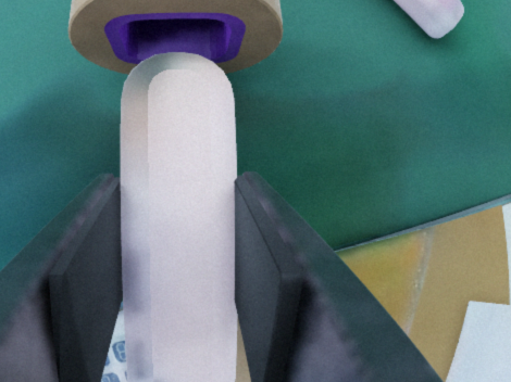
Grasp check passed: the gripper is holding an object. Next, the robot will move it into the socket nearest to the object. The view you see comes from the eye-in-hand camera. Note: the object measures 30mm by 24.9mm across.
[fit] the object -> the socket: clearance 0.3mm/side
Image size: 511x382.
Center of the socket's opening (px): [175, 41]
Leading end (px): [176, 63]
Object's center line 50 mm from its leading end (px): [178, 236]
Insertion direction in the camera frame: [0.00, -1.00, -0.03]
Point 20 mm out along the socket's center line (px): [175, 104]
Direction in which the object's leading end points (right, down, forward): [-0.01, -1.00, -0.03]
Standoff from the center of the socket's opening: 6.0 mm
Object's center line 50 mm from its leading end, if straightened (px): [176, 236]
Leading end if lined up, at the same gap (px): [175, 59]
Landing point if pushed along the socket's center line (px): [176, 45]

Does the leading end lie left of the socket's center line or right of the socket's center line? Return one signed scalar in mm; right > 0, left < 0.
0.1

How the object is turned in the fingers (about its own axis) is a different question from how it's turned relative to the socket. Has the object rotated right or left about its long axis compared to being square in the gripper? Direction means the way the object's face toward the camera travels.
Right

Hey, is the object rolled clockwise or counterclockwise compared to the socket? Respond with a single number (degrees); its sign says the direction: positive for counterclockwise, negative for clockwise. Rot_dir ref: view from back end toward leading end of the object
-4

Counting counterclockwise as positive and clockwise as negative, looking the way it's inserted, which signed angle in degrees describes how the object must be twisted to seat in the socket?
4°

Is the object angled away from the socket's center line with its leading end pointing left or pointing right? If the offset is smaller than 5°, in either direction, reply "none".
none

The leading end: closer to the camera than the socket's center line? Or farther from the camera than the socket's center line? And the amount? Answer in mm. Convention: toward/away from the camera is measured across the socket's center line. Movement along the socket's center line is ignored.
Farther, 2.8 mm

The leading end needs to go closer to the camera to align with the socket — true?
Yes
